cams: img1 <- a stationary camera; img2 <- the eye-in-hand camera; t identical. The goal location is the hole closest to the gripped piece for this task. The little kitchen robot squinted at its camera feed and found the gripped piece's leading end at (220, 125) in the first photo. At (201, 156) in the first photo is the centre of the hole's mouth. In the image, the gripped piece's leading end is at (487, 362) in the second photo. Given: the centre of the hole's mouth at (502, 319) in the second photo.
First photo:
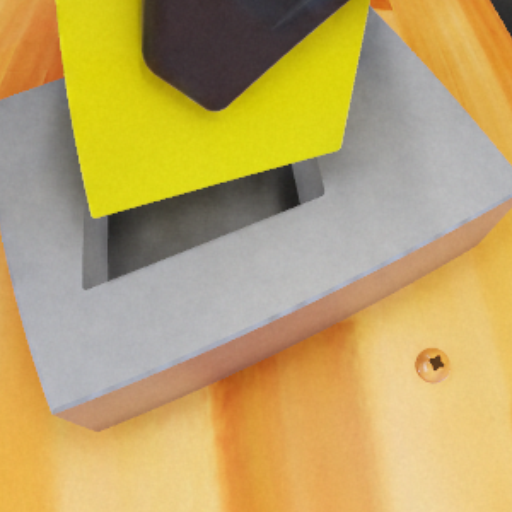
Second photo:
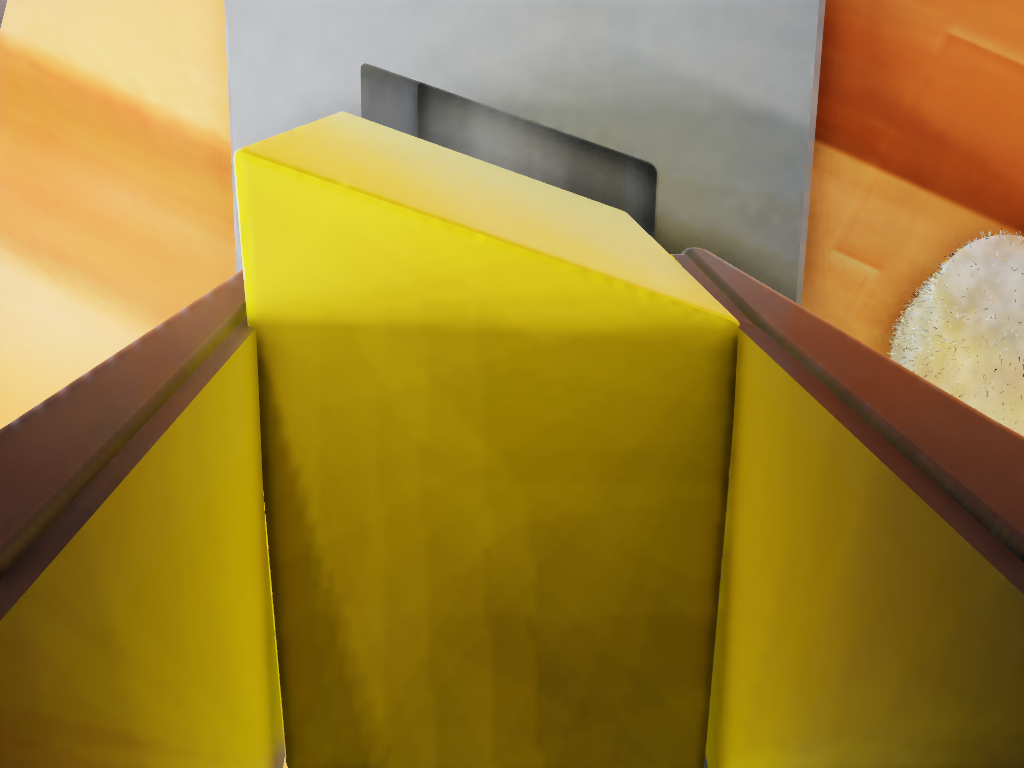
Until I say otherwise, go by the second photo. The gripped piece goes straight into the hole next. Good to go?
Not yet. Tilt the gripped piece's rear end 14.6° to the left and 6.9° toward the top of the picture, pivoting on its leading end. Move the gripped piece 3 mm toward the top of the picture. Then guide it straight in.
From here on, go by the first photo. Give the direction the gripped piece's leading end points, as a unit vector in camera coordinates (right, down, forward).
[-0.15, 0.77, 0.62]
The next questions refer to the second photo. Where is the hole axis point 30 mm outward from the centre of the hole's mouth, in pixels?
(411, 373)
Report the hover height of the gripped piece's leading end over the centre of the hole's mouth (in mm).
6
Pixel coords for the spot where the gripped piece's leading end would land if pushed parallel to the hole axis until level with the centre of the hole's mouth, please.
(502, 351)
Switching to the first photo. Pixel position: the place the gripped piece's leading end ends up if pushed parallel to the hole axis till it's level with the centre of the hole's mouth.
(219, 150)
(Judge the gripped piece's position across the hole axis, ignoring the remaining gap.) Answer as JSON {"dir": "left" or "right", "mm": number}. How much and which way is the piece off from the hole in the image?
{"dir": "right", "mm": 3}
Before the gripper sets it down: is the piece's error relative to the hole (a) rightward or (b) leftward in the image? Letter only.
a
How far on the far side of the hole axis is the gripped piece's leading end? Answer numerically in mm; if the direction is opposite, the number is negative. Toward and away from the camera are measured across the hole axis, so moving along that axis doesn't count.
1
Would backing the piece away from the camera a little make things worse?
Yes
